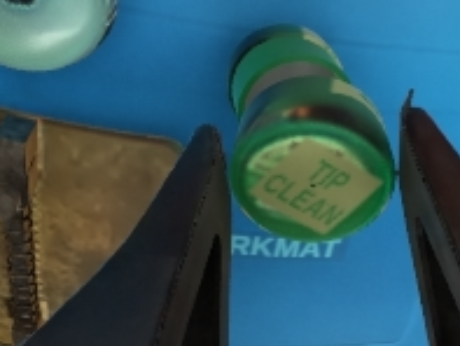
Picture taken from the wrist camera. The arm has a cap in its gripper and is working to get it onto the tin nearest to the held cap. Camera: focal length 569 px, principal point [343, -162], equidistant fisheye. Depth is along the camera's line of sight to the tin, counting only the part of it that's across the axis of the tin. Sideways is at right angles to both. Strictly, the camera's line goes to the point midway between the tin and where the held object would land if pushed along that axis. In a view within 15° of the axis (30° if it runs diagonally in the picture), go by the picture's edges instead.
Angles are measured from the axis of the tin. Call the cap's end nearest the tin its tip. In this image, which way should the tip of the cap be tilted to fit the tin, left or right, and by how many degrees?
Left, 10.8 degrees
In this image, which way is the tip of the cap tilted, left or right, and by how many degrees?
Right, 10.8 degrees
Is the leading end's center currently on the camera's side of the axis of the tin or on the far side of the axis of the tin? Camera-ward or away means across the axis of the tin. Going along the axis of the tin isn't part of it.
Far side
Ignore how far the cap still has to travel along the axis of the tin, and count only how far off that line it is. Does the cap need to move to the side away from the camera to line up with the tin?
No
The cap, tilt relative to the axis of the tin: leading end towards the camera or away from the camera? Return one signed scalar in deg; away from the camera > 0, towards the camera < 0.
4.3
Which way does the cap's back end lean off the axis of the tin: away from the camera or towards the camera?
Towards
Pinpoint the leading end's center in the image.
[311, 141]
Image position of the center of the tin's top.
[298, 110]
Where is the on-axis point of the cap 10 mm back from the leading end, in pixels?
[312, 165]
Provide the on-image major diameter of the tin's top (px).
121
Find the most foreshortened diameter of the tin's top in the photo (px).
105
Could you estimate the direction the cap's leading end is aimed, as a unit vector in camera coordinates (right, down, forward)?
[-0.06, 0.04, 1.00]
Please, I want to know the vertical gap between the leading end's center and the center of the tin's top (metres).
0.0102
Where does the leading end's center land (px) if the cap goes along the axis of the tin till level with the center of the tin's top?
[301, 120]
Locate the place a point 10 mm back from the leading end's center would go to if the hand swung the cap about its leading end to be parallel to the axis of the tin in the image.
[323, 165]
